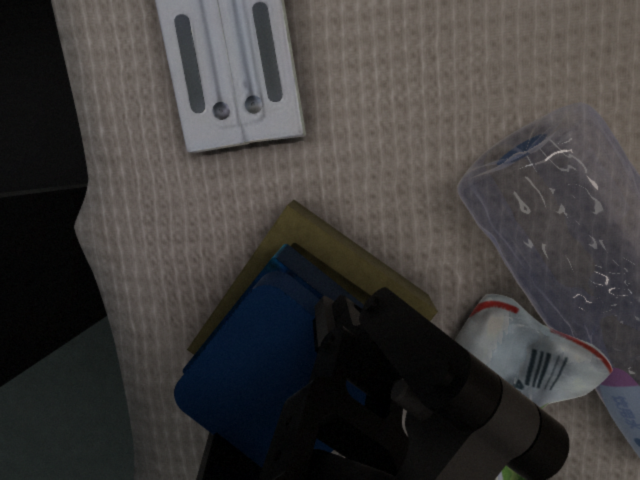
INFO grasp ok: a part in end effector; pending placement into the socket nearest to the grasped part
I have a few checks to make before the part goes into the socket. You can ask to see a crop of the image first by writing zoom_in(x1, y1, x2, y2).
zoom_in(150, 160, 460, 470)
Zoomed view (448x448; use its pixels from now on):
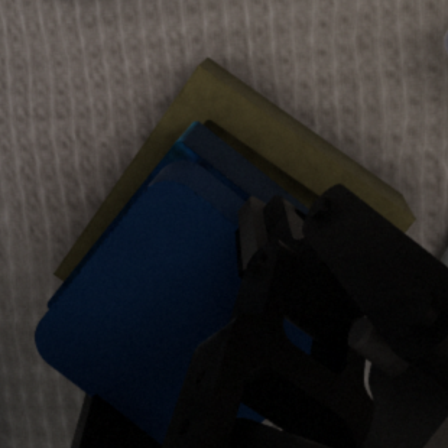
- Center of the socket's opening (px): [231, 246]
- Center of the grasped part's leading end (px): [212, 251]
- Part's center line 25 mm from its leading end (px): [202, 280]
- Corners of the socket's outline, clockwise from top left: [207, 117], [363, 227], [253, 366], [103, 264]
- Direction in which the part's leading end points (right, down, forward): [0.07, -0.15, 0.99]
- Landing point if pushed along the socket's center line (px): [214, 242]
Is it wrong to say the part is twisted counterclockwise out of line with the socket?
Yes
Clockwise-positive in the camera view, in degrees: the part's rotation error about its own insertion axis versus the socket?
3°
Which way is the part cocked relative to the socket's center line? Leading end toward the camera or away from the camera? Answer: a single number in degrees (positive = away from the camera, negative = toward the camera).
1
